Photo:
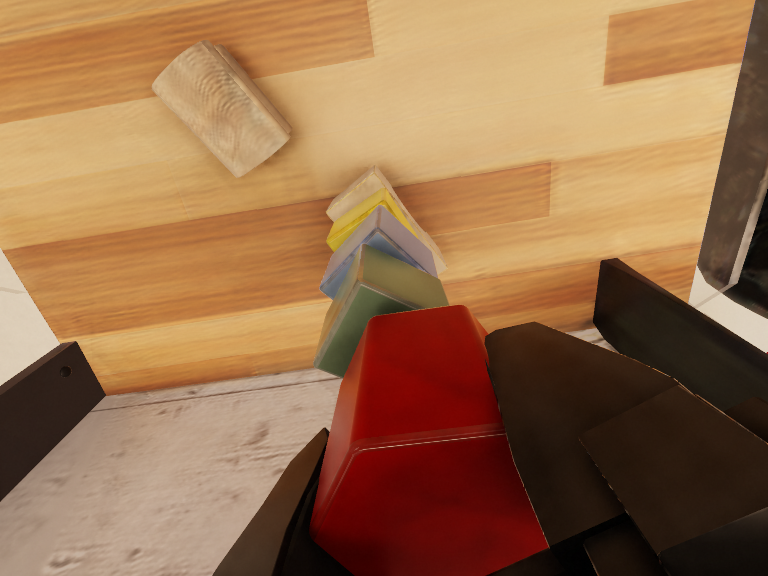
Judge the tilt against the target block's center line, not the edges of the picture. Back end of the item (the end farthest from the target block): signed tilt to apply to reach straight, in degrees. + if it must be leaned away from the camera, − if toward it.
3°
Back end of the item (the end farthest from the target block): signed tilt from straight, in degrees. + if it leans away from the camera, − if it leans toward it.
-3°
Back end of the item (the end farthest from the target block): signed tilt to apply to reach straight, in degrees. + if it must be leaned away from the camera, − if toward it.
3°
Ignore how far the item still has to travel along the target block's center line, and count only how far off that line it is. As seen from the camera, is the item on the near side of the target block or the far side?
far
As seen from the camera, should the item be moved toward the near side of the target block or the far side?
near
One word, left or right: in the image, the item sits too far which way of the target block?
right
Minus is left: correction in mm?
-10 mm
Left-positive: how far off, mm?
-10 mm
